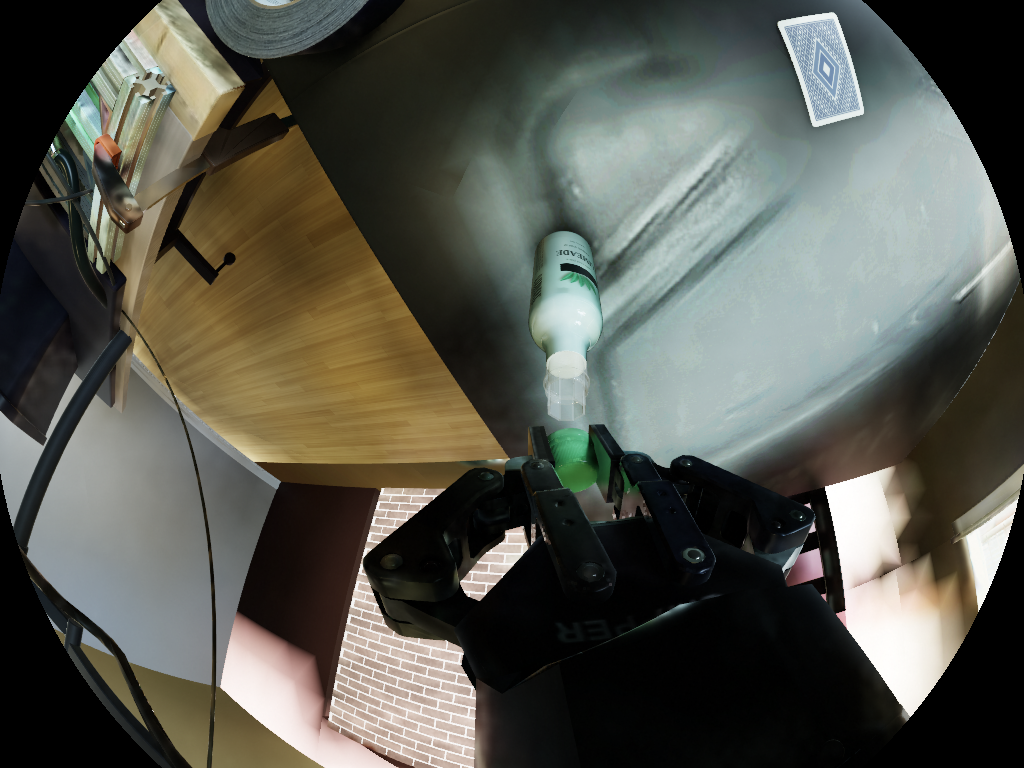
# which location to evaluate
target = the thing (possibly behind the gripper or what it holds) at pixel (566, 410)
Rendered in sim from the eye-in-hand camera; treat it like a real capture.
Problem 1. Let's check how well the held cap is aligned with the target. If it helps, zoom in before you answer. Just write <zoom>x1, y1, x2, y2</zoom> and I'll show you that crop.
<zoom>500, 370, 640, 510</zoom>
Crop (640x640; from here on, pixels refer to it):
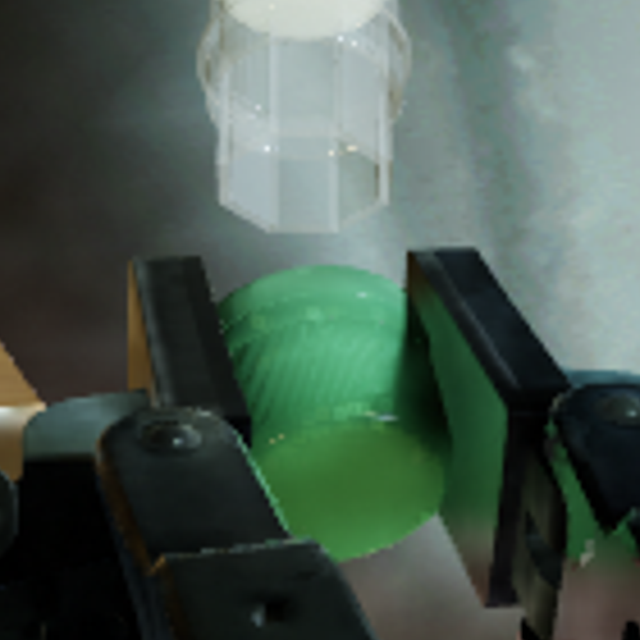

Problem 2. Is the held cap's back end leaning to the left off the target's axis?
no

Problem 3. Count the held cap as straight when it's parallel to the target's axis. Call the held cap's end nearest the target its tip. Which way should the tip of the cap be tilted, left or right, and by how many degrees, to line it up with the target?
Right, 10 degrees

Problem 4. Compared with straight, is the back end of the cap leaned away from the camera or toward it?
Toward the camera

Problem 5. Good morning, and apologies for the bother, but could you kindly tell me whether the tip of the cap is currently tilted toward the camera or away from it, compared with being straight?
Away

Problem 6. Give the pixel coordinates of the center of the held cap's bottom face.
x=303, y=347

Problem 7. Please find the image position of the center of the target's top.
x=304, y=183

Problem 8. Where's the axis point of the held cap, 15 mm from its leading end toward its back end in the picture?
x=328, y=460

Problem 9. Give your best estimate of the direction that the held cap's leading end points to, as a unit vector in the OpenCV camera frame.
[-0.06, -0.62, 0.78]

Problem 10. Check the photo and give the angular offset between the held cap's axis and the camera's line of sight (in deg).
50°

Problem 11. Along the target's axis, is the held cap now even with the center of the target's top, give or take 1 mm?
no

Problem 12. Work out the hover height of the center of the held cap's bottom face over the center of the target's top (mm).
21.5 mm

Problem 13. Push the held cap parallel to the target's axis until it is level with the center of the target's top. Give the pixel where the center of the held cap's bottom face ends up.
x=305, y=181
